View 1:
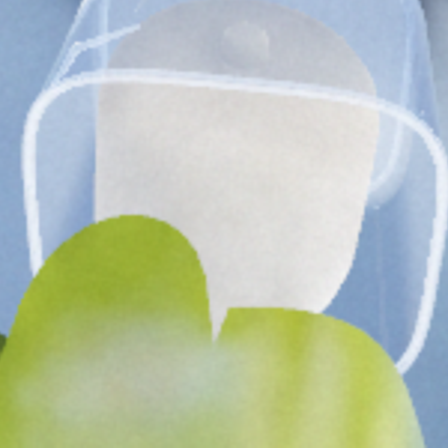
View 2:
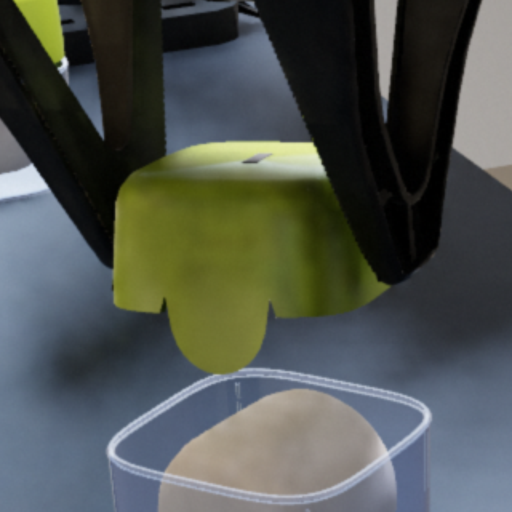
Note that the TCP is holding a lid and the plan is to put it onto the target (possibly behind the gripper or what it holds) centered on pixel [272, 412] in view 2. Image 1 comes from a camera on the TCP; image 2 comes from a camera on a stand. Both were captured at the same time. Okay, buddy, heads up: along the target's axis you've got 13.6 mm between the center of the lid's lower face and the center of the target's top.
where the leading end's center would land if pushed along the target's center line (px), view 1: [211, 252]
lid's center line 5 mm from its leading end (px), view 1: [191, 409]
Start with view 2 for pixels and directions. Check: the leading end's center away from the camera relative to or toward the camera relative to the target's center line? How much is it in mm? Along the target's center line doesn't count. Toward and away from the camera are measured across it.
toward, 2.3 mm
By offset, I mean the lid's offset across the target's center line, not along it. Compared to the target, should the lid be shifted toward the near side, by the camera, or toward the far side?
Toward the far side, 2.3 mm.
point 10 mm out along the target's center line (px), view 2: [269, 357]
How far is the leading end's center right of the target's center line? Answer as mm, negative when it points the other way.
-0.9
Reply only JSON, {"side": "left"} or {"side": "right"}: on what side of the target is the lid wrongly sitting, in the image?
{"side": "left"}
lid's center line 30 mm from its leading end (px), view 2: [257, 162]
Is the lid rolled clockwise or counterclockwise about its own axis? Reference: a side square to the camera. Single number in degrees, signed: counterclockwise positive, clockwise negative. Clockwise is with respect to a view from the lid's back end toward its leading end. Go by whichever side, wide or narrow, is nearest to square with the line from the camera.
-18
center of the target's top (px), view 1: [216, 269]
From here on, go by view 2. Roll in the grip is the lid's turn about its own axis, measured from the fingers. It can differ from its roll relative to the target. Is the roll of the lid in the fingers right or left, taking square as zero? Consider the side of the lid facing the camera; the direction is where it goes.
right
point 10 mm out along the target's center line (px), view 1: [204, 345]
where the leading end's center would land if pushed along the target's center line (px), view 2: [267, 418]
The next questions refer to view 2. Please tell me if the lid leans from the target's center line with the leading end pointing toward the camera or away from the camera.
toward
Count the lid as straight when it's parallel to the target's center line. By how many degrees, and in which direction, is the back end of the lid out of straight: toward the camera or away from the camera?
9°, away from the camera
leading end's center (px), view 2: [263, 342]
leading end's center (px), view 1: [194, 358]
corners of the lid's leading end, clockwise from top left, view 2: [193, 373], [279, 312], [328, 313], [245, 375]
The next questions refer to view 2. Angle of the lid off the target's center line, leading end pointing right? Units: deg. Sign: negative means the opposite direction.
-1
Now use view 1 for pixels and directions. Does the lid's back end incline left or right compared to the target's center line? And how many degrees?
right, 5°
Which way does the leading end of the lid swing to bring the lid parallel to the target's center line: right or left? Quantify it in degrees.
right, 5°
